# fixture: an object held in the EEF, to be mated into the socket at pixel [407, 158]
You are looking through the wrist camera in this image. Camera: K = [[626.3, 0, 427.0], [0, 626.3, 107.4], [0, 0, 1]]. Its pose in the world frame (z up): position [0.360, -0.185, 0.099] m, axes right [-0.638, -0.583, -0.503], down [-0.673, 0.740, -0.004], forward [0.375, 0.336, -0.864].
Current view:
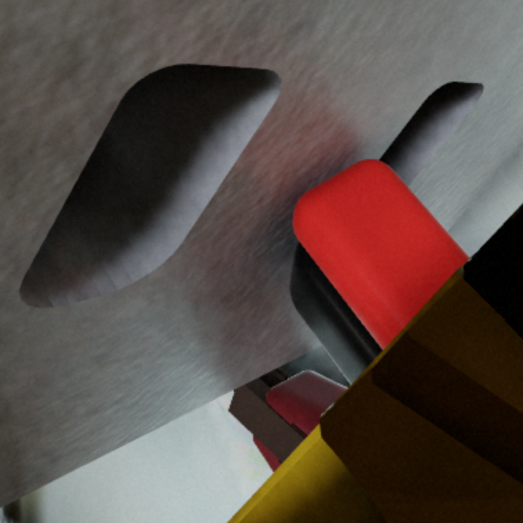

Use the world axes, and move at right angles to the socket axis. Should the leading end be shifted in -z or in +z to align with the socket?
-z
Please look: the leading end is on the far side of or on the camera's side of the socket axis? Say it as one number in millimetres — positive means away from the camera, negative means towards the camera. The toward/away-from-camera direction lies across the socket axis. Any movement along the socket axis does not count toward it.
-3.9
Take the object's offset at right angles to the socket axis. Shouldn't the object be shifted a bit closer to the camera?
No
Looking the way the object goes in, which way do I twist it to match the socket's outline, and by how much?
Clockwise, 32°
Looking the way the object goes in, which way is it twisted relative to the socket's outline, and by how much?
Counterclockwise, 32°
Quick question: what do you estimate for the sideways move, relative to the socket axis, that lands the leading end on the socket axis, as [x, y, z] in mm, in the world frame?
[0.0, -6.9, -8.6]
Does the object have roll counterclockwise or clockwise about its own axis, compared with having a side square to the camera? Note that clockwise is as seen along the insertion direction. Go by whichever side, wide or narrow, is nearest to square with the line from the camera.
Clockwise
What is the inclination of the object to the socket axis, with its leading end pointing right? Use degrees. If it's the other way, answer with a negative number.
0
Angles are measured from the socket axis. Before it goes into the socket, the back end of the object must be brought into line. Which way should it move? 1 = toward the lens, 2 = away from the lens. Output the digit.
1
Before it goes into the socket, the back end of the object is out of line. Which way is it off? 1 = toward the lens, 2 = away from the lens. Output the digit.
2
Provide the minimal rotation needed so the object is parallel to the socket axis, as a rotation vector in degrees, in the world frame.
[0, 2, 0]
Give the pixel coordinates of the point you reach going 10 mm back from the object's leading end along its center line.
[387, 301]
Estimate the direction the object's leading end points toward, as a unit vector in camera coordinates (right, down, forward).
[-0.65, -0.68, 0.35]
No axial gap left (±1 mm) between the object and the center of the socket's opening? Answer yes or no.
Yes
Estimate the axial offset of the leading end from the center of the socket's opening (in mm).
0.5 mm
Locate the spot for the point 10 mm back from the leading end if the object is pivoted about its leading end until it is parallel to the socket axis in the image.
[385, 302]
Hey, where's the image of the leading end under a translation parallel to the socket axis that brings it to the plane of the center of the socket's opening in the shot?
[318, 215]
